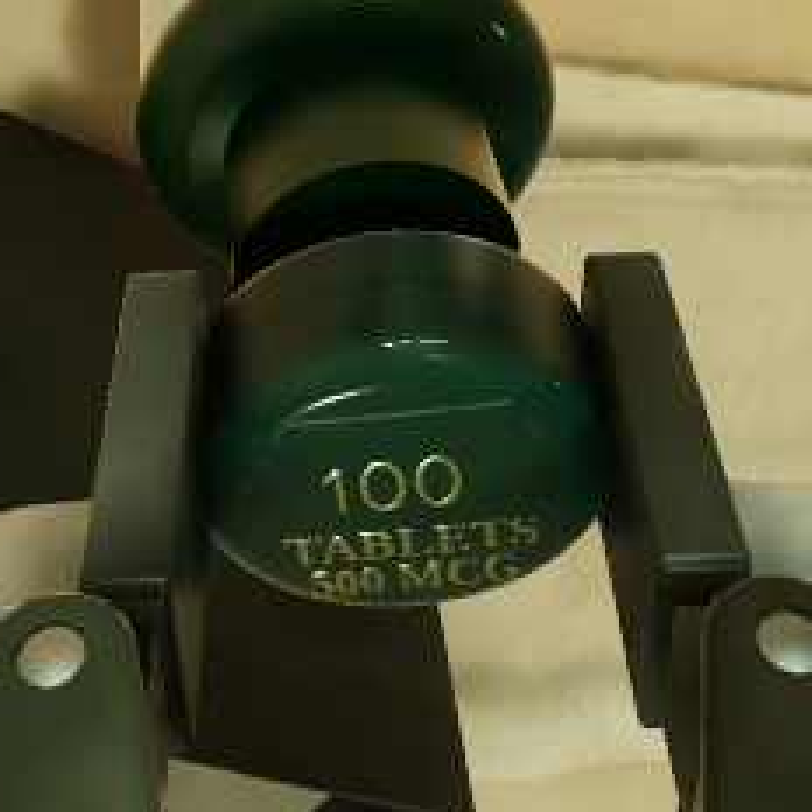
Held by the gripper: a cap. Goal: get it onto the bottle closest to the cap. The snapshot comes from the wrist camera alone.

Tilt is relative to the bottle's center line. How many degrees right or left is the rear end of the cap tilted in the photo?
4° left.
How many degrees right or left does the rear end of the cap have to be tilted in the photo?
4° right.
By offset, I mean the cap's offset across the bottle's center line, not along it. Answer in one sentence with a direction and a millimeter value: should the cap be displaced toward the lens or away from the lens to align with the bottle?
It should be displaced 3 mm toward the lens.
